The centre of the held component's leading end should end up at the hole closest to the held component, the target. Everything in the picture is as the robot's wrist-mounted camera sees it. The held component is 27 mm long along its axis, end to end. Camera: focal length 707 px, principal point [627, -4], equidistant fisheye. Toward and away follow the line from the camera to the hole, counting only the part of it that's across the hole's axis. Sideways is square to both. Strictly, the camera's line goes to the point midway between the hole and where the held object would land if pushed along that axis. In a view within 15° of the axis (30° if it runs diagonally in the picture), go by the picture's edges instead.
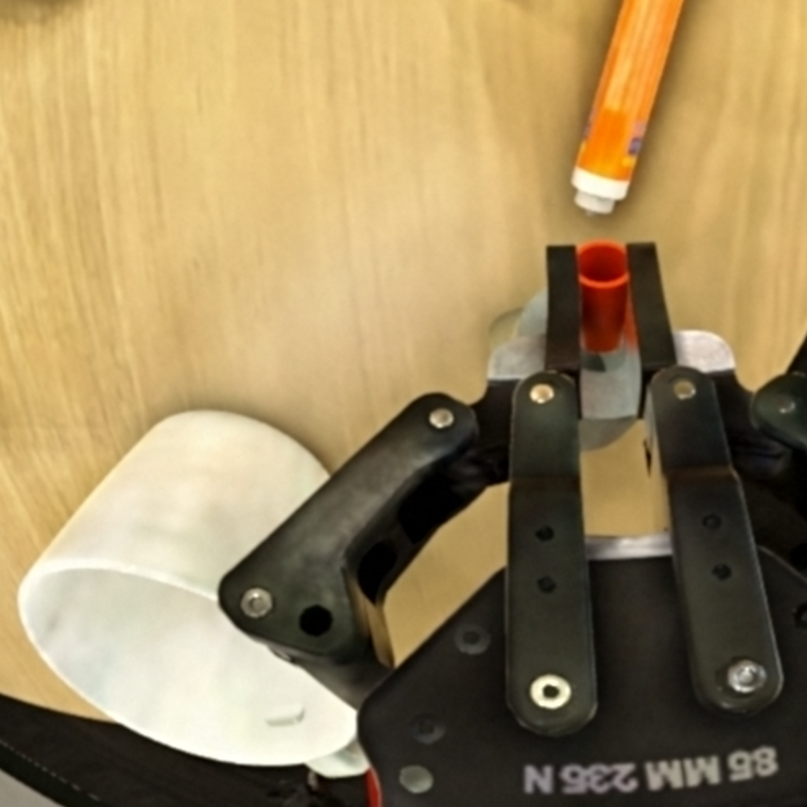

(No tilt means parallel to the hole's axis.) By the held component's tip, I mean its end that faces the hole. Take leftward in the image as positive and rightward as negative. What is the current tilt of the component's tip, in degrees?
-19.5°
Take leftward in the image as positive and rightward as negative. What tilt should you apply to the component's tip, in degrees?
19.5°
